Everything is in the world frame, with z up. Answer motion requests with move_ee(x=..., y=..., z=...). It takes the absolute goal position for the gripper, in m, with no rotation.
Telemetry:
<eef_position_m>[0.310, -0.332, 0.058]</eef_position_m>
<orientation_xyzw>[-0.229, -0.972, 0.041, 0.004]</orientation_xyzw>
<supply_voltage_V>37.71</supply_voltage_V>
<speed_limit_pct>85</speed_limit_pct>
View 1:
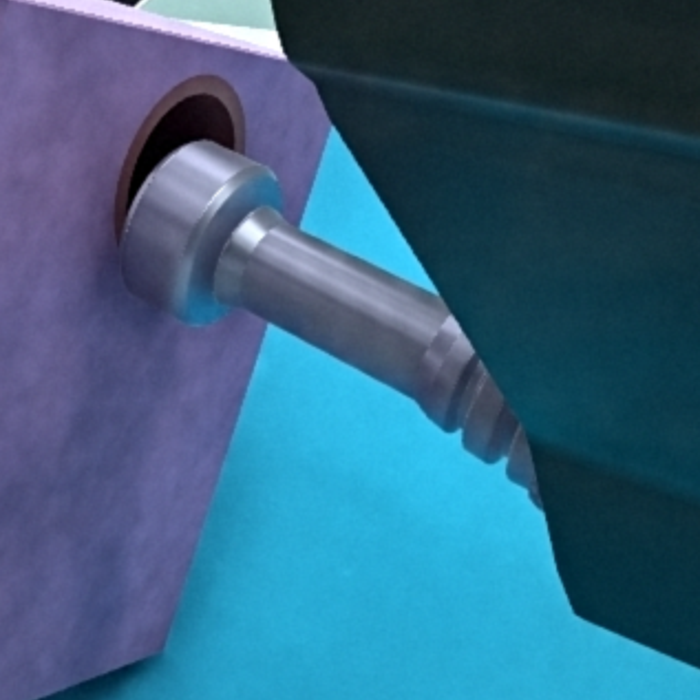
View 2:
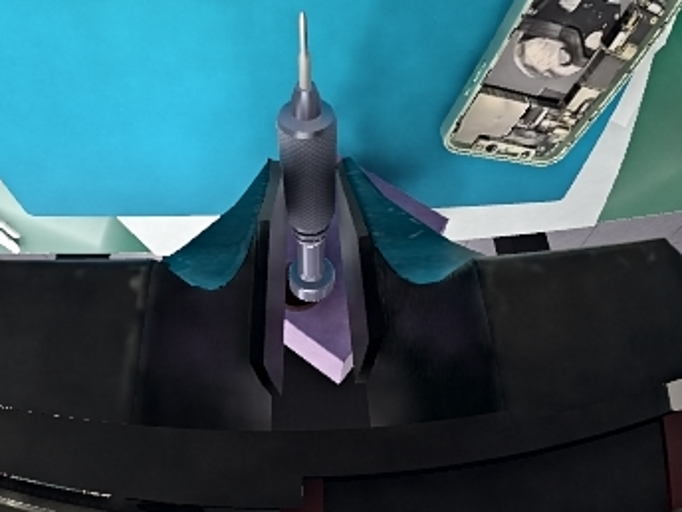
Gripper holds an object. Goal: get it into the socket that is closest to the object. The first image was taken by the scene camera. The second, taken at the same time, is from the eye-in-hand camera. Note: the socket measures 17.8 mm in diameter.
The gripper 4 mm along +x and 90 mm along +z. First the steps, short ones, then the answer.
Now at [0.310, -0.332, 0.058]
Move by [0.004, 0.000, 0.090]
x: 0.310 + 0.004 = 0.314
y: -0.332 + 0.000 = -0.332
z: 0.058 + 0.090 = 0.148
So: move_ee(x=0.314, y=-0.332, z=0.148)
